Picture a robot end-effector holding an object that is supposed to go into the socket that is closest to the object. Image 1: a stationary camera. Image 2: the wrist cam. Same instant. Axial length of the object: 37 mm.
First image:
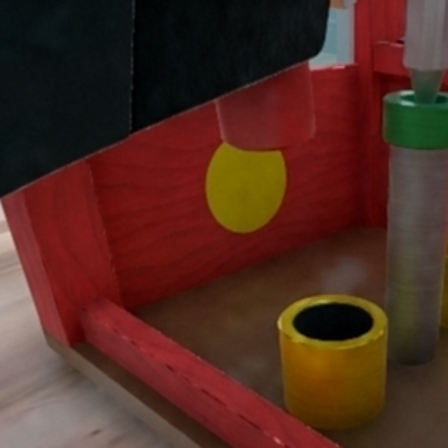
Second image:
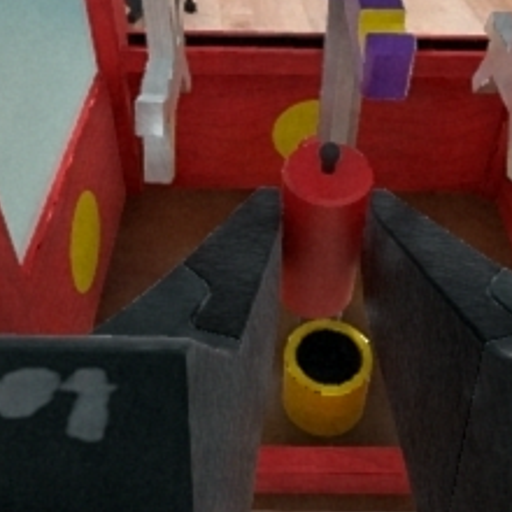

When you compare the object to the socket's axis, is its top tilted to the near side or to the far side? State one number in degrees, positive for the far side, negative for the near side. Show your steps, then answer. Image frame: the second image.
If it were straight, the object would be seen about 39° from end-on
It's seen about 35° from end-on
Its top leans 39 - 35 = 4° to the near side, so its leading end points to the far side
Final answer: -4

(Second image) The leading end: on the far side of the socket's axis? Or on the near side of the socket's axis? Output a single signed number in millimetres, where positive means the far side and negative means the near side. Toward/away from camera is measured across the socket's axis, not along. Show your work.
The second image: leading end at (314, 288), socket at (328, 354)
The first image: leading end at (269, 138), socket at (333, 319)
Let g be the gap along the axis, d the offset away from the second image's camera, and s the offset to the right in the second image
s ≈ -4.3 mm
In the second image it looks 11.4 mm out along the axis: 0.56 g + 0.83 d + 0.02 s = 11.4
In the first image it looks 27.5 mm out along the axis: 0.87 g + 0.29 d - 0.4 s = 27.5
Solving: g = 32.3 mm, d = -7.9 mm
Final answer: -7.9

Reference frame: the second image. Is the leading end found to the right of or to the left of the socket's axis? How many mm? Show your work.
Leading end at (314, 288), socket at (328, 354)
Gap along the axis ≈ 32.3 mm
Pushed straight in, it lands at (305, 383)
Its miss has a component of 19.5 px left
Scale that way ≈ 4.49 px/mm
Offset = 19.5 / 4.49 = 4.3 mm
Final answer: 4.3 mm left
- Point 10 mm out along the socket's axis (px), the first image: (332, 269)
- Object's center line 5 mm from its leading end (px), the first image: (265, 103)
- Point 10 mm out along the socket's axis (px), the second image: (331, 328)
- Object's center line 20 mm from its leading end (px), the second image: (322, 219)
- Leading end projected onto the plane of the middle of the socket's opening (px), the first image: (283, 323)

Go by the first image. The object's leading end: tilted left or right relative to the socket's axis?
Right

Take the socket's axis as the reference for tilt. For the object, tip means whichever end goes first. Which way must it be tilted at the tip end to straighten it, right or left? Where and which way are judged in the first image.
left
